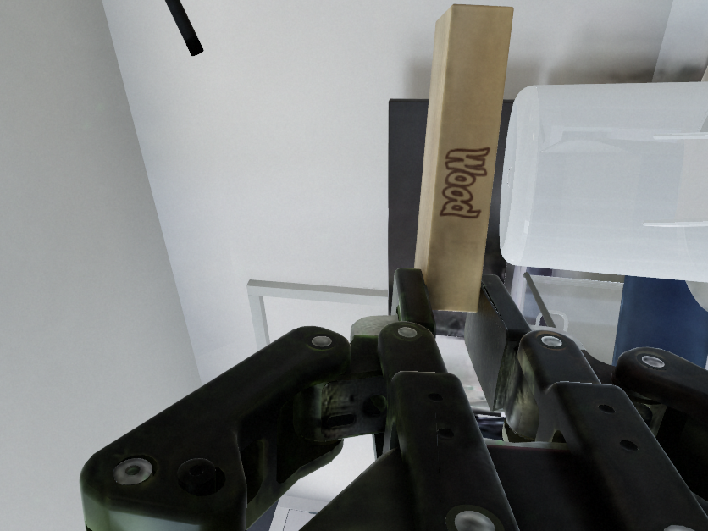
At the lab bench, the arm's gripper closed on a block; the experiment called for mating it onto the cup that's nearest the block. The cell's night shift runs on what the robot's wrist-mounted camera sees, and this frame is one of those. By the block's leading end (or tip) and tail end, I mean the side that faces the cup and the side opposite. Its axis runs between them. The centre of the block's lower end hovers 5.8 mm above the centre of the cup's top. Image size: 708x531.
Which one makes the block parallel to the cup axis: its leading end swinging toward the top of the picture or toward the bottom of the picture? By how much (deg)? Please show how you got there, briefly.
Leading end at (483, 166)
10 mm back along its center line: (446, 164)
If it were straight, that would be at (445, 165)
The difference has a component of 0.4 px toward the top of the picture
At about 3.81 px/mm, that's 0.4 / 3.81 = 0.1 mm
Its tail end leans asin(0.1 / 10) = 1° that way, so its leading end points toward the bottom of the picture
Answer: Up, 1°
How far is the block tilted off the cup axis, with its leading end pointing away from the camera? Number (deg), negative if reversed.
11
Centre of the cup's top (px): (507, 176)
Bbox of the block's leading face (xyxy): [459, 6, 514, 313]
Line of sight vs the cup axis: 86°
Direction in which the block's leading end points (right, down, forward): [1.00, 0.05, -0.02]
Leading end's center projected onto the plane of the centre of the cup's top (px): (506, 167)
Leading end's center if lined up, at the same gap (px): (483, 176)
